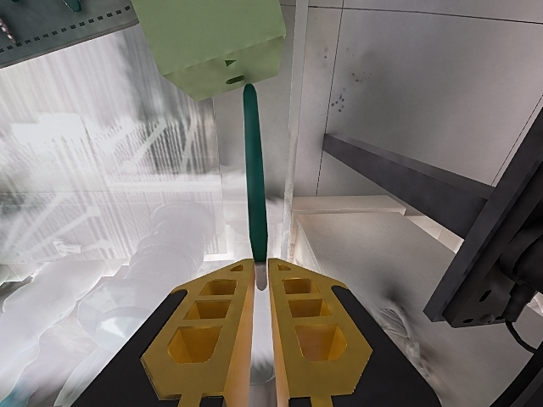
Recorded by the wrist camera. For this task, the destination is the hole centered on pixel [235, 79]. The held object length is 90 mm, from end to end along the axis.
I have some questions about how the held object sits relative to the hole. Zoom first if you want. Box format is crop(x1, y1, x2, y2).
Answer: crop(190, 60, 320, 190)
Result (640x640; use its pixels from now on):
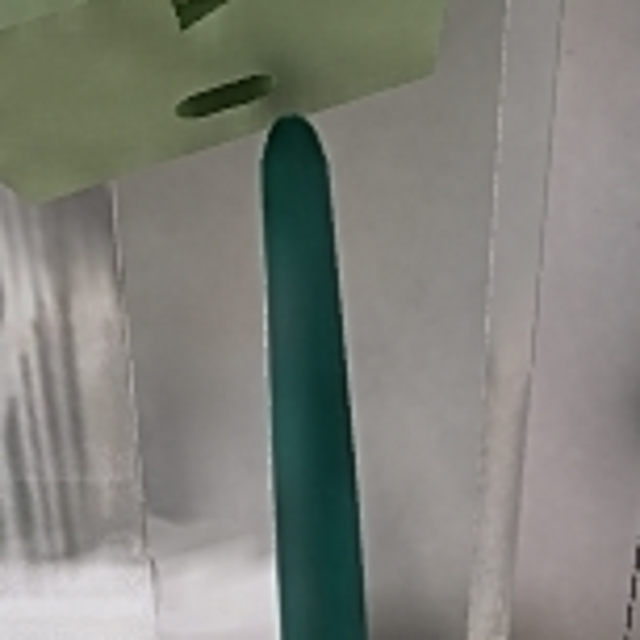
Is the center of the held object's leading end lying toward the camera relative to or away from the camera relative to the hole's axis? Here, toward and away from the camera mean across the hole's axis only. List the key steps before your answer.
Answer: Leading end at [291, 119], hole at [226, 97]
Gap along the axis ≈ 1.7 mm
Pushed straight in, it lands at [284, 96]
Its miss has a component of 17.0 px away from the camera
Scale that way ≈ 4.95 px/mm
Offset = 17.0 / 4.95 = 3.4 mm
=> Away
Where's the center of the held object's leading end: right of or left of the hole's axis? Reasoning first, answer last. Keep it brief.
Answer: Leading end at [291, 119], hole at [226, 97]
Gap along the axis ≈ 1.7 mm
Pushed straight in, it lands at [284, 96]
Its miss has a component of 56.2 px right
Scale that way ≈ 13.34 px/mm
Offset = 56.2 / 13.34 = 4.2 mm
=> Right
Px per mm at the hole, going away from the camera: 5.2
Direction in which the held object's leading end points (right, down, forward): [-0.05, -0.97, -0.24]
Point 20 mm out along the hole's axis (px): [311, 372]
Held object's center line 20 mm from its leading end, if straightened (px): [369, 380]
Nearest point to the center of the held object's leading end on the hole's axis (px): [233, 121]
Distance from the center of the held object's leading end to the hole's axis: 5.4 mm
